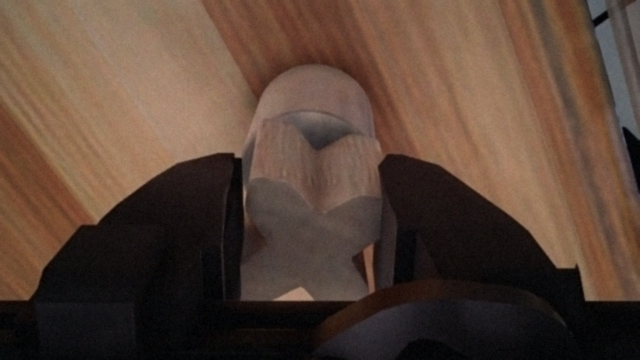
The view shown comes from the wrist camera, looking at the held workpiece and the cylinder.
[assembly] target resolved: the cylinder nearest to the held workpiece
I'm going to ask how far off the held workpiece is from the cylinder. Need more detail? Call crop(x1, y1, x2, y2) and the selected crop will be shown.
crop(140, 60, 440, 360)
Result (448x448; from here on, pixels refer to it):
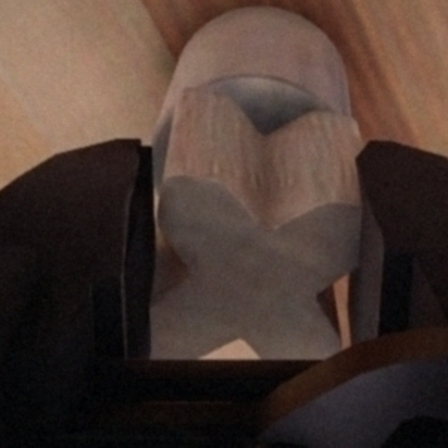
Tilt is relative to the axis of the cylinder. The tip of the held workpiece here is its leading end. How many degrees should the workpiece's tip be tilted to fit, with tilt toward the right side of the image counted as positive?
3°
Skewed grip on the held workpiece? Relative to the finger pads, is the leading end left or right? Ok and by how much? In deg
0°
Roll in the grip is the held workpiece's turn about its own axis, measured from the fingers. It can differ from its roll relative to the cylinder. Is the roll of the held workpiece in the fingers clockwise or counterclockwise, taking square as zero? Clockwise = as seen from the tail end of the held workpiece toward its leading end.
clockwise
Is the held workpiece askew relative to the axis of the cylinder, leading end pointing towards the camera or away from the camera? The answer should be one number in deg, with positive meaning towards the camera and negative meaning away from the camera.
-1
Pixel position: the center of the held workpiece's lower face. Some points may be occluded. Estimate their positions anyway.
(252, 184)
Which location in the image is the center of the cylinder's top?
(251, 171)
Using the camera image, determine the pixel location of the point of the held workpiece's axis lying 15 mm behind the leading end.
(252, 242)
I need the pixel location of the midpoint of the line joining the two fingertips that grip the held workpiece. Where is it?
(252, 220)
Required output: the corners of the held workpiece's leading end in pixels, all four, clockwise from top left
(179, 83), (360, 116), (317, 273), (151, 247)
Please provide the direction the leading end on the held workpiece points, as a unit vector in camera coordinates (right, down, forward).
[-0.02, -0.47, 0.88]
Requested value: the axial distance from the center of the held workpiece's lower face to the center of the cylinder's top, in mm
3.5
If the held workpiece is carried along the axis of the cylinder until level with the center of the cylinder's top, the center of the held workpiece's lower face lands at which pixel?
(253, 172)
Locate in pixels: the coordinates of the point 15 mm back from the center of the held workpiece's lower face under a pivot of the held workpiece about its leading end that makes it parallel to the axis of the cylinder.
(245, 244)
